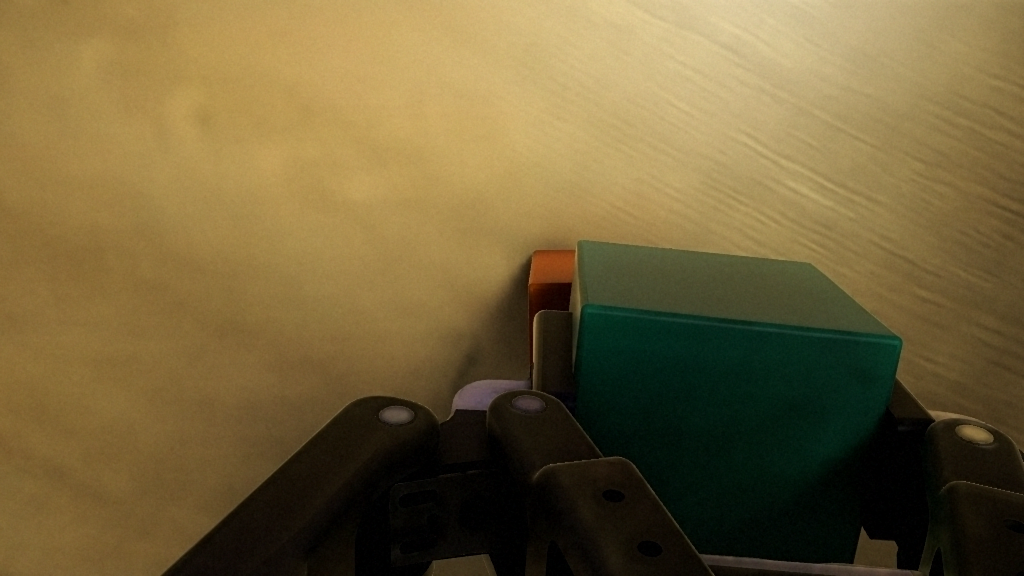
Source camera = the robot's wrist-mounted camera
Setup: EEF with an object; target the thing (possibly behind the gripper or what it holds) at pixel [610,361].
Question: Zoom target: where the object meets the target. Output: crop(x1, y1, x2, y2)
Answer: crop(410, 6, 980, 576)
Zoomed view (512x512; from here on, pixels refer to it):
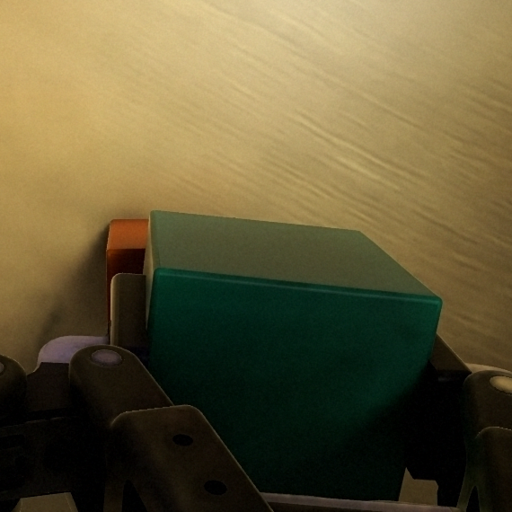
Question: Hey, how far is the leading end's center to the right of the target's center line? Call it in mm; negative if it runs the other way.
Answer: 15
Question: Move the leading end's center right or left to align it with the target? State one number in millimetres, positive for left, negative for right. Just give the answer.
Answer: 15
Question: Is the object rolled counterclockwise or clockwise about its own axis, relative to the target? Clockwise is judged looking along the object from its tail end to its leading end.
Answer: clockwise
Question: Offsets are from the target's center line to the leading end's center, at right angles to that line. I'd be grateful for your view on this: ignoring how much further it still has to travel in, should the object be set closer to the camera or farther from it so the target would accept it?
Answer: farther
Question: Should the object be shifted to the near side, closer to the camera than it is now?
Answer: No
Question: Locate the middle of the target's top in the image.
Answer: [180, 319]
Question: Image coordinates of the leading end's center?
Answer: [240, 319]
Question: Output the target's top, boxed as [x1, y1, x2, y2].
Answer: [104, 247, 257, 388]
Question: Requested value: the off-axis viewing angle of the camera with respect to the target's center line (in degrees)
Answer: 19°
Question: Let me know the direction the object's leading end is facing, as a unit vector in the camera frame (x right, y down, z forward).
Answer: [0.05, -0.26, 0.97]
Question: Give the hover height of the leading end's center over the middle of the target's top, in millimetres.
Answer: 14 mm
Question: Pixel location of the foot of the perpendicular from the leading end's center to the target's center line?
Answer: [183, 338]
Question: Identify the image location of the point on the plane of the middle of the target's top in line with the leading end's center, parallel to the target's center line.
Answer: [233, 301]
